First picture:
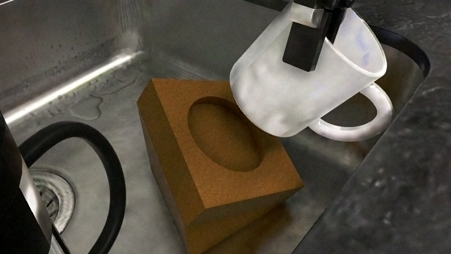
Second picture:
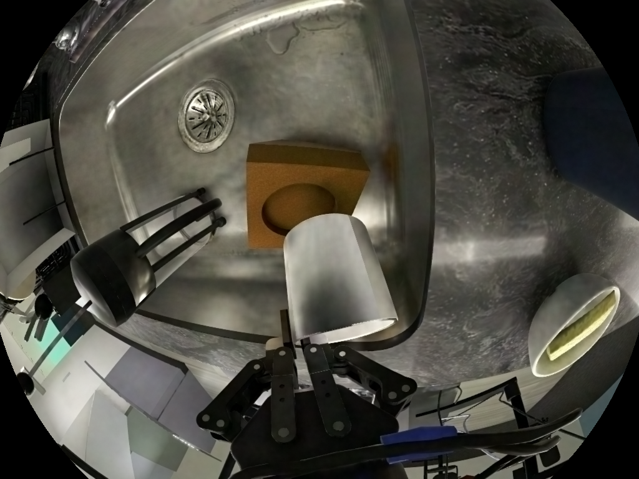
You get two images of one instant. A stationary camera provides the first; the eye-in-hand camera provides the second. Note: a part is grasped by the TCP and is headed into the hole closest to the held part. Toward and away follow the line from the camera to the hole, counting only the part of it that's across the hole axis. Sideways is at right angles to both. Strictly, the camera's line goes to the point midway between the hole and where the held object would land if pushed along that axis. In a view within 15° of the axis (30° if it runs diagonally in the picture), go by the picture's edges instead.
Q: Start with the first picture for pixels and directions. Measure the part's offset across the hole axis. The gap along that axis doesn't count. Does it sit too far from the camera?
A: Yes.

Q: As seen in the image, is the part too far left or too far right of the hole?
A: Too far right

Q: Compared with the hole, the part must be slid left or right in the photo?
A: Left

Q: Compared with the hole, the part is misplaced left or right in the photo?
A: Right

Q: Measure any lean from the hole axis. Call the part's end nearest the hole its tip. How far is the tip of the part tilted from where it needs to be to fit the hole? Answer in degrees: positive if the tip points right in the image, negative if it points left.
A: -4.9°

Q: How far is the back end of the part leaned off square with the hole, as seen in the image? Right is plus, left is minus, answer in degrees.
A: 4.9°

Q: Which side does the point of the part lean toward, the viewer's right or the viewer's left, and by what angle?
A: The viewer's left, 4.9°
